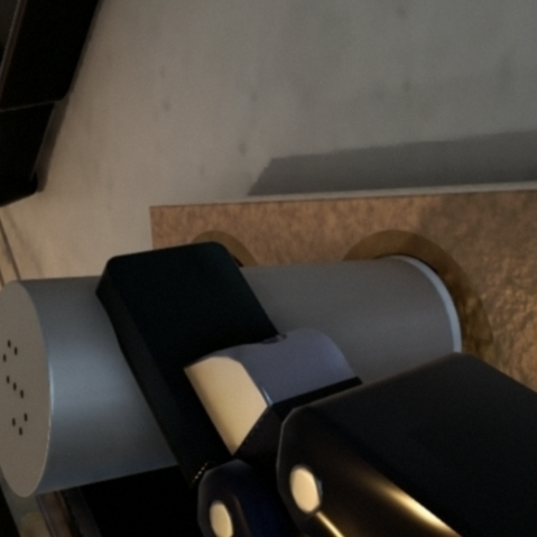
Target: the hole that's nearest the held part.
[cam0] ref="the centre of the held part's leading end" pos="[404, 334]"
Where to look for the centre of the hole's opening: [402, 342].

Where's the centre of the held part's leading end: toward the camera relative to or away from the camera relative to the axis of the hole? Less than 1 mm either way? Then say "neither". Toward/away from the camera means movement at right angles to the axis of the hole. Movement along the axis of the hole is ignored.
toward
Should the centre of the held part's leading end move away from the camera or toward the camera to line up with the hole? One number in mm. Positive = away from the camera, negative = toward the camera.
4.6
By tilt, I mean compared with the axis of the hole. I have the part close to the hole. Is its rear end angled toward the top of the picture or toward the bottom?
Top
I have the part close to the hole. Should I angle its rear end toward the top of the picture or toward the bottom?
Bottom
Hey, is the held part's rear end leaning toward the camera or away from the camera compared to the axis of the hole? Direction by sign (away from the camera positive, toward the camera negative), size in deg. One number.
3
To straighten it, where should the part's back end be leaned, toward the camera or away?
It should be leaned toward the camera.
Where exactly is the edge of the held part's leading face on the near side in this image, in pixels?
[459, 317]
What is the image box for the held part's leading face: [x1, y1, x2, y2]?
[355, 256, 462, 416]
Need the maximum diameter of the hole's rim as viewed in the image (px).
185 px
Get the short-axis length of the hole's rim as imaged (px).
128 px
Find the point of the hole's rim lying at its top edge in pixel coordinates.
[376, 255]
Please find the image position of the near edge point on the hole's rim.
[469, 322]
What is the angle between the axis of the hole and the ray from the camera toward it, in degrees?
45°
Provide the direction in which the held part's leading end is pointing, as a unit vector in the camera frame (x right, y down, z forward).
[0.80, 0.01, 0.60]
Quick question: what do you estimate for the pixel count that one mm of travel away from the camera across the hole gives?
3.3
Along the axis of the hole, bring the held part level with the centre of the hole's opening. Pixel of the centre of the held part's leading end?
[416, 331]
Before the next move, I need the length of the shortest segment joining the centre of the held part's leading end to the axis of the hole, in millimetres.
4.8 mm
